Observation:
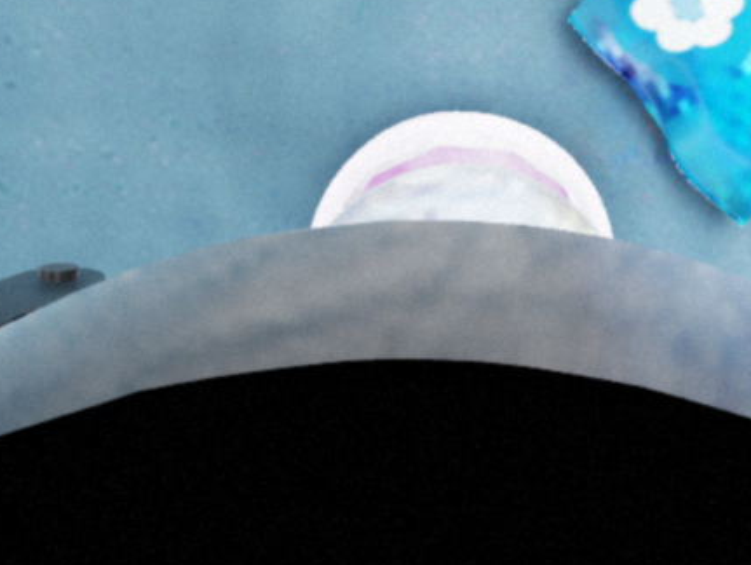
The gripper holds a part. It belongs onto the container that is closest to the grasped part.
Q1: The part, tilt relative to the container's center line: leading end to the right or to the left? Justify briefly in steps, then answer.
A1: Leading end at [462, 330]
10 mm back along its center line: [461, 349]
If it were straight, that would be at [467, 348]
The difference has a component of 5.9 px to the left
At about 5.99 px/mm, that's 5.9 / 5.99 = 1.0 mm
Its back end leans asin(1.0 / 10) = 6° that way, so its leading end points to the right
=> right
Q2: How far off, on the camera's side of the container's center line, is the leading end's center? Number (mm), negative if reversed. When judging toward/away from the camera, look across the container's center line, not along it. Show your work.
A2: Leading end at [462, 330], container at [464, 284]
Gap along the axis ≈ 3.0 mm
Pushed straight on, it lands at [461, 325]
Its miss has a component of 38.0 px further from the camera
Scale that way ≈ 5.38 px/mm
Offset = 38.0 / 5.38 = 7.1 mm
=> -7.1
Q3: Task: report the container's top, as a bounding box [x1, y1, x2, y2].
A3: [318, 139, 608, 426]
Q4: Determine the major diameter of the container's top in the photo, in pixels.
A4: 295 px
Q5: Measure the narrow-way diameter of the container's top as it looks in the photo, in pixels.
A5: 286 px
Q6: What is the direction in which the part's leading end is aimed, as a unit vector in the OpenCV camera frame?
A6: [0.06, -0.10, 0.99]
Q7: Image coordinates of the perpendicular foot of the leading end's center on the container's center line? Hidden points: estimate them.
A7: [465, 289]
